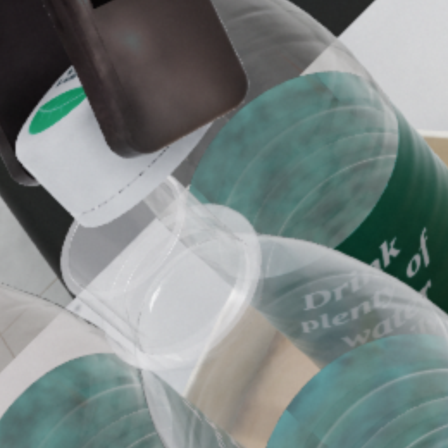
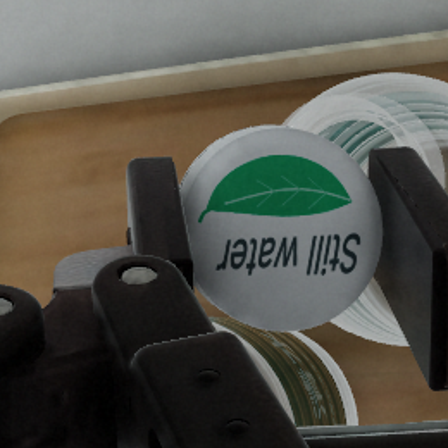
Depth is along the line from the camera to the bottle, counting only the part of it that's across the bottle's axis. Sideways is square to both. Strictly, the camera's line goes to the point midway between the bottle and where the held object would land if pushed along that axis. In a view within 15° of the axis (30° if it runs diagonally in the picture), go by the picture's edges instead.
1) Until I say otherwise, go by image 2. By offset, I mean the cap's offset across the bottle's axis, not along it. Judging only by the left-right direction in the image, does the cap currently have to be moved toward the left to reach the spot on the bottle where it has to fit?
No

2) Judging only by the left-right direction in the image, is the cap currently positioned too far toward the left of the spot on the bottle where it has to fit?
Yes

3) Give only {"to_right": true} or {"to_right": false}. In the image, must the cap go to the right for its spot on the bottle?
{"to_right": true}

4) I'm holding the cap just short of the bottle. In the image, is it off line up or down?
down

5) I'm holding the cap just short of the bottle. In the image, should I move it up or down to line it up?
up

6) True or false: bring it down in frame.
False

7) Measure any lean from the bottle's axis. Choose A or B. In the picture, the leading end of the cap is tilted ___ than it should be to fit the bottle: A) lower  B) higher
B

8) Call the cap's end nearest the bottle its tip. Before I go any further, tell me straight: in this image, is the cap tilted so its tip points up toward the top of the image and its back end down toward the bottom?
Yes

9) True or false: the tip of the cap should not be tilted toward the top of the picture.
True

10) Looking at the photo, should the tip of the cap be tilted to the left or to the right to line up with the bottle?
To the right.

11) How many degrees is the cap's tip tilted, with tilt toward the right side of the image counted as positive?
-21°
